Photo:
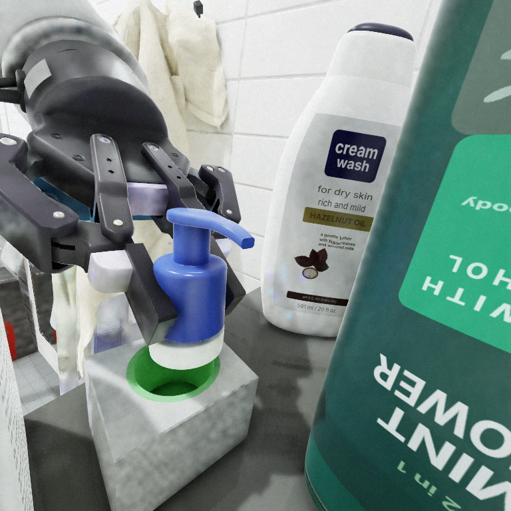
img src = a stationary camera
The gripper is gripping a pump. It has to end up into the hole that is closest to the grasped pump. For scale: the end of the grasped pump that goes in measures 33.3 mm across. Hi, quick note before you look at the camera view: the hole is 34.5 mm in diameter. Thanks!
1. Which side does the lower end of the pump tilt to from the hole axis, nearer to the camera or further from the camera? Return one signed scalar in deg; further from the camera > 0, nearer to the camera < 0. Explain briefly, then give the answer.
Lower end at (187, 344)
50 mm back along its center line: (189, 242)
If it were straight, that would be at (195, 244)
The difference has a component of 2.0 px further from the camera
At about 0.75 px/mm, that's 2.0 / 0.75 = 2.7 mm
Its tail end leans asin(2.7 / 50) = 3° that way, so its lower end points nearer to the camera
Answer: -3

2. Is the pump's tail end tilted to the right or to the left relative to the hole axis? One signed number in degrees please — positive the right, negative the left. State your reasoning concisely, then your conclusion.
Lower end at (187, 344)
50 mm back along its center line: (189, 242)
If it were straight, that would be at (195, 244)
The difference has a component of 5.4 px to the left
At about 2.52 px/mm, that's 5.4 / 2.52 = 2.1 mm
Its tail end leans asin(2.1 / 50) = 2° that way, so its lower end points to the right
Answer: -2

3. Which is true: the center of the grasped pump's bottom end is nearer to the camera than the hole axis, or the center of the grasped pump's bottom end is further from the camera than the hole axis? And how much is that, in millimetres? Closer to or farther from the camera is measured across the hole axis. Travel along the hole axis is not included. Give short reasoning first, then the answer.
Lower end at (187, 344), hole at (175, 363)
Gap along the axis ≈ 6.5 mm
Pushed straight in, it lands at (186, 355)
Its miss has a component of 7.5 px further from the camera
Scale that way ≈ 1.57 px/mm
Offset = 7.5 / 1.57 = 4.8 mm
Answer: further, 4.8 mm

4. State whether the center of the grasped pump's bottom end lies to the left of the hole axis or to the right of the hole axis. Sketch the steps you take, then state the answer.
Lower end at (187, 344), hole at (175, 363)
Gap along the axis ≈ 6.5 mm
Pushed straight in, it lands at (186, 355)
Its miss has a component of 10.0 px to the right
Scale that way ≈ 2.22 px/mm
Offset = 10.0 / 2.22 = 4.5 mm
Answer: right
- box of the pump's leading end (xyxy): [149, 325, 222, 369]
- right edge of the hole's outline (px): (214, 362)
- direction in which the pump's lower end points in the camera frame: [-0.10, 0.95, 0.29]
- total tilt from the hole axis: 4°
